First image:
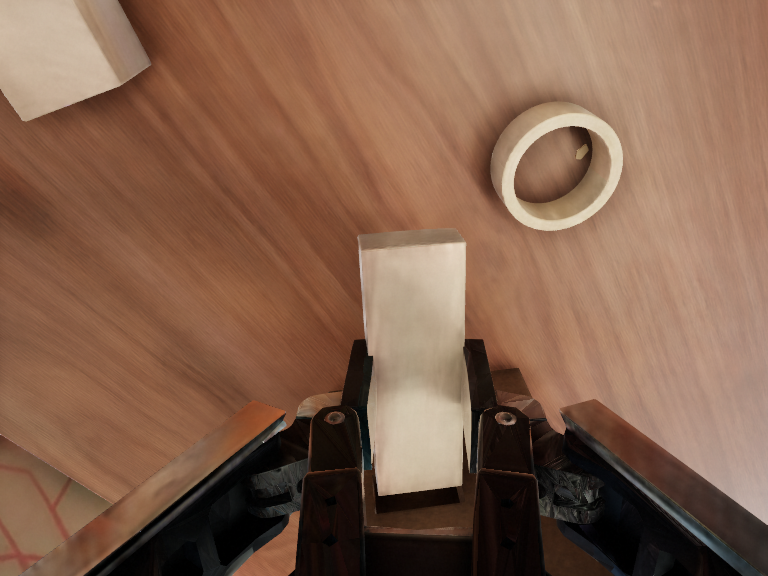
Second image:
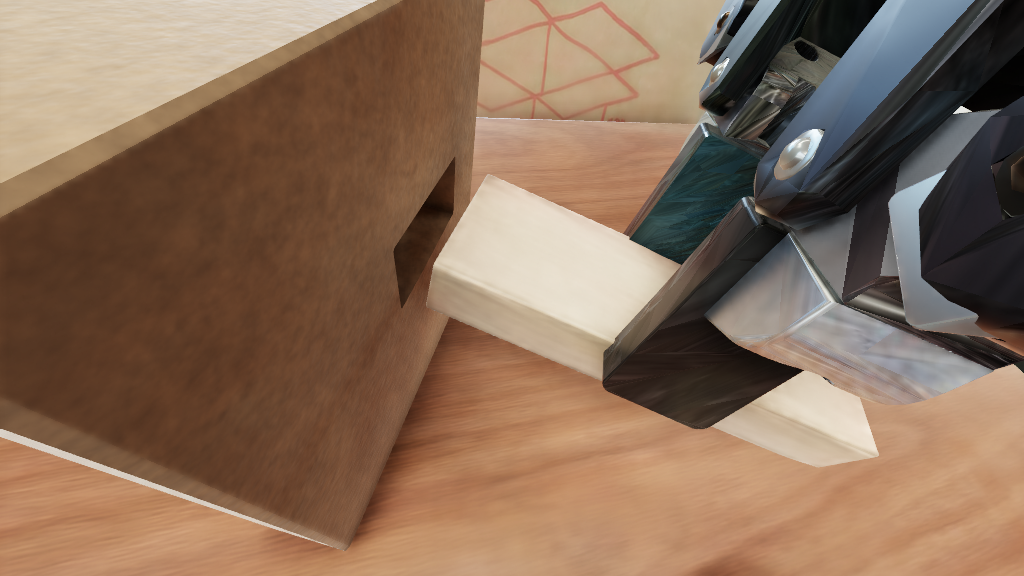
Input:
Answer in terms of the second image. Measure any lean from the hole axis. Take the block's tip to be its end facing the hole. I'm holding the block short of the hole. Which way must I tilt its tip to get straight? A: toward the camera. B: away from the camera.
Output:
B

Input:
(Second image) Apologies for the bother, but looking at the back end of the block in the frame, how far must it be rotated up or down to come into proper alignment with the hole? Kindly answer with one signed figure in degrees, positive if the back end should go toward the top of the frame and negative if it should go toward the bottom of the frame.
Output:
+8°
